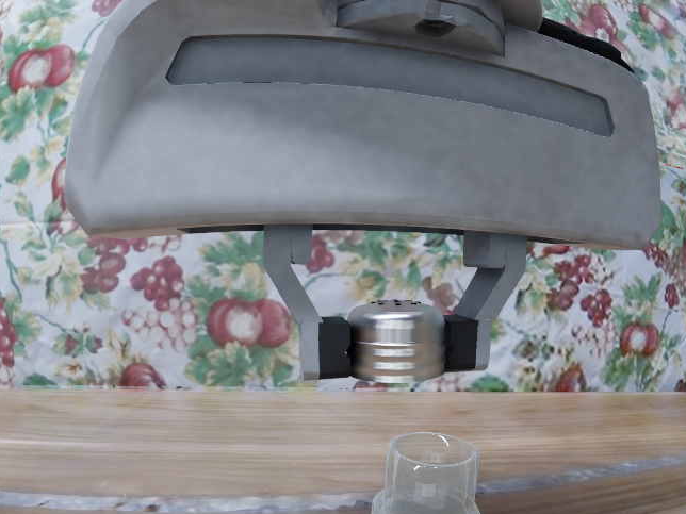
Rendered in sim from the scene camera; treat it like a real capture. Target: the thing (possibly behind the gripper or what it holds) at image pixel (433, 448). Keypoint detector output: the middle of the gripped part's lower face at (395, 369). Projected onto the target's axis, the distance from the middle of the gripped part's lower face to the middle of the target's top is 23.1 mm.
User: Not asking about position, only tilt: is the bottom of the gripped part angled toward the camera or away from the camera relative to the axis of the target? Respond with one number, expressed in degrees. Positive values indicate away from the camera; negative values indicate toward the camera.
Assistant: +1

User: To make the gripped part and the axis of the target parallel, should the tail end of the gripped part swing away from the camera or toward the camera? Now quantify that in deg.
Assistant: Away, 1°

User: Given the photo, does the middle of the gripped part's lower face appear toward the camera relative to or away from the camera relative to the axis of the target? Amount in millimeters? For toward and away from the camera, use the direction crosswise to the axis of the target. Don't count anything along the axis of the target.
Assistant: Away, 7.8 mm

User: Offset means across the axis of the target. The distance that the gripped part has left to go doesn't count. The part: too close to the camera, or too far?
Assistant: Too far

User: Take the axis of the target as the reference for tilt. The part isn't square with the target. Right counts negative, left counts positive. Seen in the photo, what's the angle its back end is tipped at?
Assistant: 4°

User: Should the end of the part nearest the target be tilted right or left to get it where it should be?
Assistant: left

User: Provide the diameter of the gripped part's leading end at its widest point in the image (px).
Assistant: 100 px

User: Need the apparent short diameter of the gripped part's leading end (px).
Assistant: 24 px

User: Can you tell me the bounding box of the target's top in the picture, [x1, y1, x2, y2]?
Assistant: [387, 431, 480, 467]

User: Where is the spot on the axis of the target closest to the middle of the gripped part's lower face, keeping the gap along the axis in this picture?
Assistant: (440, 379)

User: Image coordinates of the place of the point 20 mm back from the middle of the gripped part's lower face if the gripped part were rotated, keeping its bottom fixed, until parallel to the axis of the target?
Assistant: (400, 308)

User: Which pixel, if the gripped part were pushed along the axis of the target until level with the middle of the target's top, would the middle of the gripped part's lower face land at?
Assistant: (390, 436)
